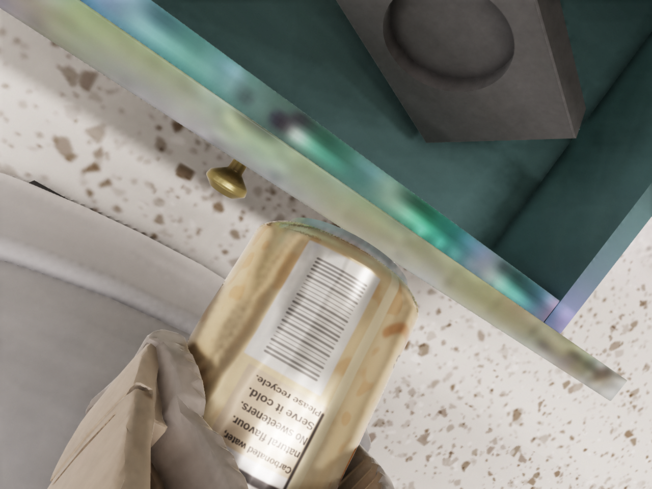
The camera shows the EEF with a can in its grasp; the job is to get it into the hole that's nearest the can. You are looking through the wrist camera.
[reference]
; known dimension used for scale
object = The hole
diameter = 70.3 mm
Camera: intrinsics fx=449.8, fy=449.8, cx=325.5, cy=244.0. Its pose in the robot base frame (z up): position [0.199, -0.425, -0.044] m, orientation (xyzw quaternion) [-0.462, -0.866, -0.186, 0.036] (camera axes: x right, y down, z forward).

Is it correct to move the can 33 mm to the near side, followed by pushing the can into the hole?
Not yet. That move goes the wrong way. Swing the can's back end 3° right, pivoting on its leading end. Move the can 33 mm to the far side. Then slide it straight in.
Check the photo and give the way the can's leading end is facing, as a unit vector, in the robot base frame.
[-0.92, 0.06, -0.39]
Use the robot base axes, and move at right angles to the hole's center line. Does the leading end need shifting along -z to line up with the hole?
yes
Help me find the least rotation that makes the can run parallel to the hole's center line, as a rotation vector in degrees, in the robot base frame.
[-1, -1, 3]
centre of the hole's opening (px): (445, 43)
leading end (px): (347, 254)
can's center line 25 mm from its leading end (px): (314, 313)
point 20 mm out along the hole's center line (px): (431, 72)
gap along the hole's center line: 137 mm
